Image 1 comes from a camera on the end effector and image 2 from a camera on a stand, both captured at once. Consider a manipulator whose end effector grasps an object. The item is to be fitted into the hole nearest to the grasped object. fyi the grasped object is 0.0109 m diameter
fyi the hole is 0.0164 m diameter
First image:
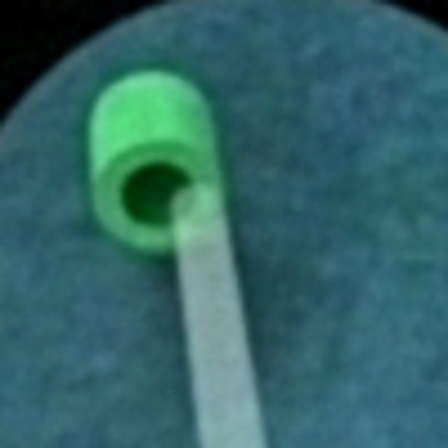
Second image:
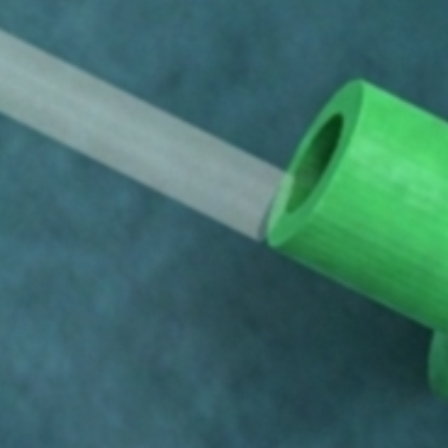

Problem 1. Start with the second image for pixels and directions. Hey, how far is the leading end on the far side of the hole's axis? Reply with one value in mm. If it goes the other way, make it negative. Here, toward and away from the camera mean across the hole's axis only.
1.6
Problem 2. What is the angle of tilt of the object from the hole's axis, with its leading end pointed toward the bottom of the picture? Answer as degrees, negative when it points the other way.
0
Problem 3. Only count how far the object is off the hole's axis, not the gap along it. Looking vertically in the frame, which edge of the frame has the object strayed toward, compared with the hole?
The bottom edge
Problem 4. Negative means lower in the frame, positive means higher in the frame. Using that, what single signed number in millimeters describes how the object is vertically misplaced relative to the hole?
-8.5 mm
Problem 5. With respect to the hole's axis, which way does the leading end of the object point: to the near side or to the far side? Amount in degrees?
0°
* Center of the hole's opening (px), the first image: x=158, y=195
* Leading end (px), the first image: x=197, y=206
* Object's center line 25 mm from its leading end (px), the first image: x=207, y=275
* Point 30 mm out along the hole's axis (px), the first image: x=166, y=277
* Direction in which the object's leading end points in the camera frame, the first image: [-0.14, -0.71, 0.69]
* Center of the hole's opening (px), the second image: x=313, y=163
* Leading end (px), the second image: x=275, y=208
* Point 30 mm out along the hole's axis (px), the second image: x=131, y=71
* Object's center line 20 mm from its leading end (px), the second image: x=154, y=148
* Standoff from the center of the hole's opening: 1.5 mm
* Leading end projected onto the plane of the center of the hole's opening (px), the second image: x=284, y=213
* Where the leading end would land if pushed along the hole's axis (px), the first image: x=196, y=202
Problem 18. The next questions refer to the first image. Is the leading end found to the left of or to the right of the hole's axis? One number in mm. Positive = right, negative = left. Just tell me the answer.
8.0
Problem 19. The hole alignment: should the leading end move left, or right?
Left
